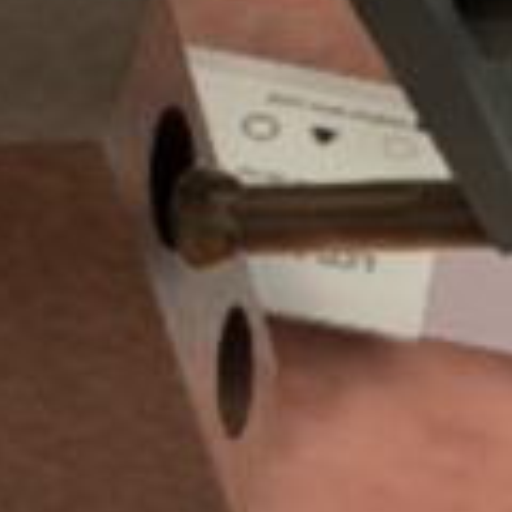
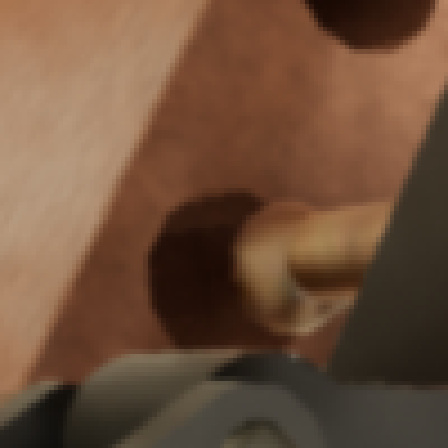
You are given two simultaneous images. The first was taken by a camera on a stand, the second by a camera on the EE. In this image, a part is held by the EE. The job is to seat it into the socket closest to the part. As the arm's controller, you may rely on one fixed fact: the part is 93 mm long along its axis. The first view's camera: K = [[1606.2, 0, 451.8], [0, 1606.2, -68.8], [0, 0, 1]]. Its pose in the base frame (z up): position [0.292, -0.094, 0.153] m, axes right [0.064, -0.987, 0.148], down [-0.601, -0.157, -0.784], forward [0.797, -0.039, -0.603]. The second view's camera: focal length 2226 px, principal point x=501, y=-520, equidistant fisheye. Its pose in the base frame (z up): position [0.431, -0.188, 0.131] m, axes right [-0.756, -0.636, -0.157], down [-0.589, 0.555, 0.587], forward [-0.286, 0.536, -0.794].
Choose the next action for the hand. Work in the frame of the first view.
Move the part 3.1 mm toward the top of the picture. Then push it straight in.
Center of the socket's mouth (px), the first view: x=174, y=177
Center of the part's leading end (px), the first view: x=185, y=217
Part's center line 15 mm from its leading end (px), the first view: x=376, y=211
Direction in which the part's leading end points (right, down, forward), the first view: [-0.99, 0.06, 0.16]
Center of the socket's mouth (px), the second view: x=230, y=279
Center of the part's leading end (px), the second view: x=281, y=268
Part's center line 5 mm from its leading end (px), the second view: x=323, y=263
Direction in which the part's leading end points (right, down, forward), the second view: [-0.58, 0.35, 0.73]
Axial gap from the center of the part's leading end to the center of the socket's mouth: 1.0 mm
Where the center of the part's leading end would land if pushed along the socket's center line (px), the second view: x=273, y=269
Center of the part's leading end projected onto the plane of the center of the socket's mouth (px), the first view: x=173, y=218
